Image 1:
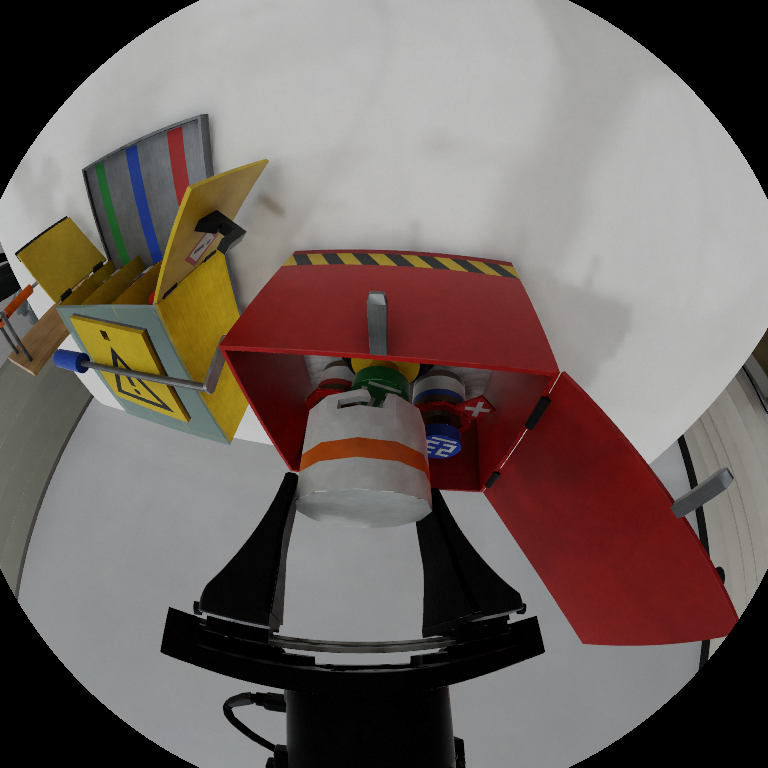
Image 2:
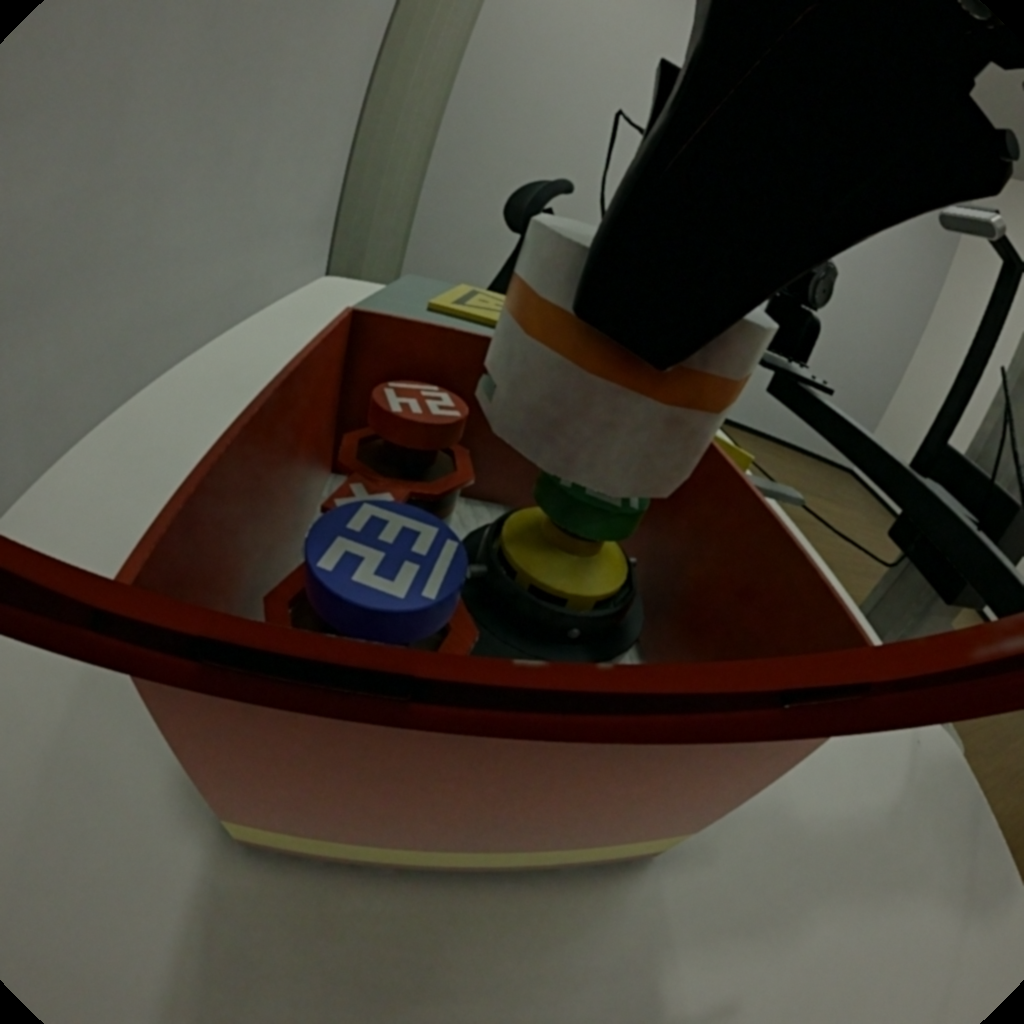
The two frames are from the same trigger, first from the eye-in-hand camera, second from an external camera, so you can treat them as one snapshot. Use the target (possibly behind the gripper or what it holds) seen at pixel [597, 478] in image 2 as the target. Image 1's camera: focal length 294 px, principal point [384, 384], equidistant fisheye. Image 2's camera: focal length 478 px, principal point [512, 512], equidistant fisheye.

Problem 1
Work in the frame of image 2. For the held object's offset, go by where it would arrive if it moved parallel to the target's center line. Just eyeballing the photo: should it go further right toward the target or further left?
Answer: It should go further right.

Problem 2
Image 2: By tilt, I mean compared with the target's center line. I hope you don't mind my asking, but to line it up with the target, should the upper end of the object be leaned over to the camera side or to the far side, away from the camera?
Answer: Far side

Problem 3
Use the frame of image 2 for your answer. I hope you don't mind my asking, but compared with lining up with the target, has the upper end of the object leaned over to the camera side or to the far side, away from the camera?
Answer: Camera side

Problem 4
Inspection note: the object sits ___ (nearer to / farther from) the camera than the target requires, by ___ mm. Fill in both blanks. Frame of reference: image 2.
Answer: Farther from, 2.0 mm

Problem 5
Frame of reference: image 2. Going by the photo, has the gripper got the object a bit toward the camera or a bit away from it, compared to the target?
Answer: A bit away from the camera, 2.0 mm.

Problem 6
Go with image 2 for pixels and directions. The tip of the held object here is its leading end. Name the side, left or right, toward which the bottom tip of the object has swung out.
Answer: left

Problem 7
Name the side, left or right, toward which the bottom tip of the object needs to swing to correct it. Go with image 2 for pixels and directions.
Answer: right

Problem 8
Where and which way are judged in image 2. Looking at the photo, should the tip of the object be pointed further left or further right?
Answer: It should be pointed further right.
